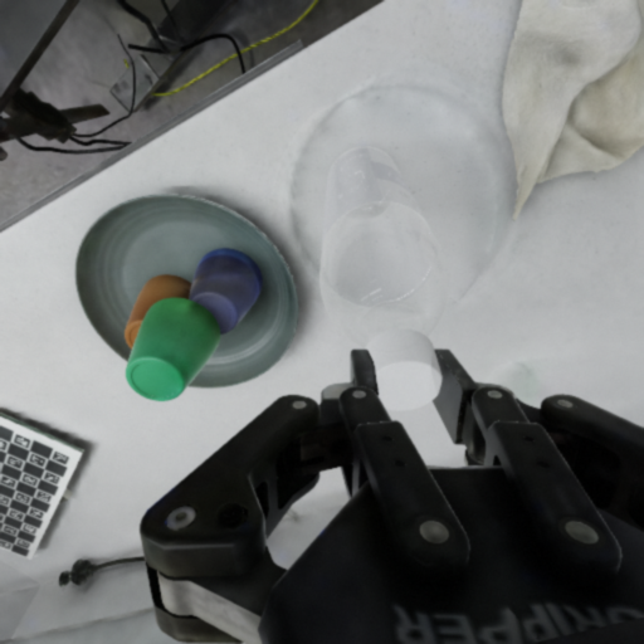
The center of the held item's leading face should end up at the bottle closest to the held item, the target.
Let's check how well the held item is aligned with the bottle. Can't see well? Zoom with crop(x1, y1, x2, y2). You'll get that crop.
crop(320, 240, 490, 410)
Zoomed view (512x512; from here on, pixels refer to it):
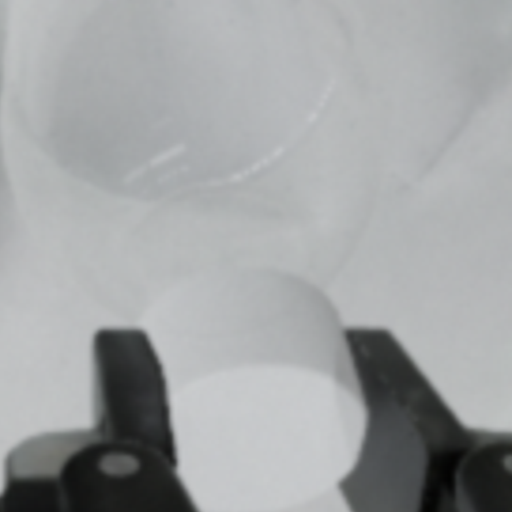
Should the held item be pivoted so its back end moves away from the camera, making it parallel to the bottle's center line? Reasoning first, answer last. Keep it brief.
If it were straight, the held item would be seen about 38° from end-on
It's seen about 46° from end-on
Its back end leans 46 - 38 = 8° away from the camera, so its leading end points towards the camera
Answer: No
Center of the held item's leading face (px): (235, 347)
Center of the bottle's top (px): (223, 280)
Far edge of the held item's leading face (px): (249, 416)
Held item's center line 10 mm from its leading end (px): (245, 401)
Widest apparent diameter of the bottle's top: 219 px
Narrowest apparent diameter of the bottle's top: 176 px
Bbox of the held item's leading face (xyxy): [129, 267, 342, 418]
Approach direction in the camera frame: [0.03, -0.54, 0.84]
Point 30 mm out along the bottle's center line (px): (249, 408)
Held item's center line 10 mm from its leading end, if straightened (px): (244, 393)
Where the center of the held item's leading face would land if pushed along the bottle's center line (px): (219, 271)
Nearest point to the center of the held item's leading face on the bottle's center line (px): (239, 356)
